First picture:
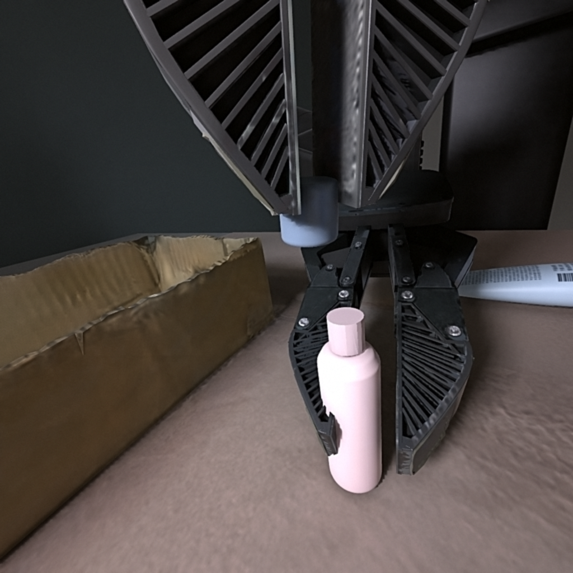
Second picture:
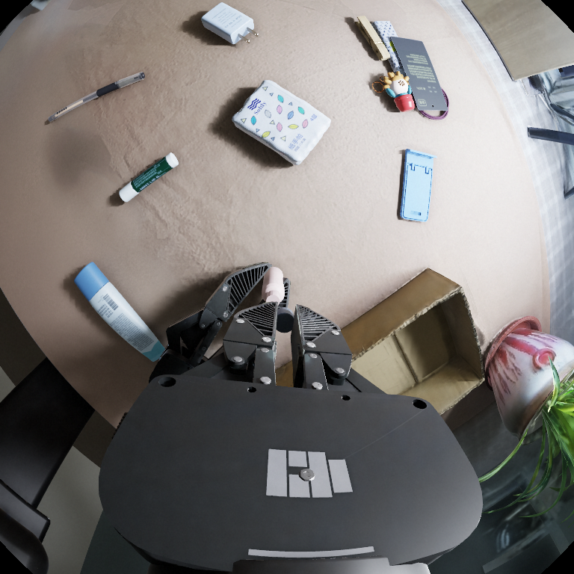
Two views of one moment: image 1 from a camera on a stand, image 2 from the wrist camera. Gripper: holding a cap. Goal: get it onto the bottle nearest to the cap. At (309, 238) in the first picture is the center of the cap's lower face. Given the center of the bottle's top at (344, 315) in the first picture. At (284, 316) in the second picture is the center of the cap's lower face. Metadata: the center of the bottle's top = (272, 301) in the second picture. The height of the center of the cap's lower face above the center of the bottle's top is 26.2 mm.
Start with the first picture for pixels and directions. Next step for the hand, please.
Tilt the cap's back end 4° left and 6° to the far side, pivoting on its leading end. Move the cap 8 mm right and 3 mm to the far side. Then slide it straight on.
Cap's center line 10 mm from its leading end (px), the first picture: (308, 200)
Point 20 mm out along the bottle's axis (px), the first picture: (341, 254)
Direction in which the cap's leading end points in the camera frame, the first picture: [0.07, 0.87, 0.48]
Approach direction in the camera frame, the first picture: [0.14, 0.92, 0.37]
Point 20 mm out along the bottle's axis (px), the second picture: (272, 311)
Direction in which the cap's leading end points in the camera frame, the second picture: [-0.02, -0.22, 0.98]
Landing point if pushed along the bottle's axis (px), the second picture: (283, 302)
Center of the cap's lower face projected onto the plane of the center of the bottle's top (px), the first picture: (318, 321)
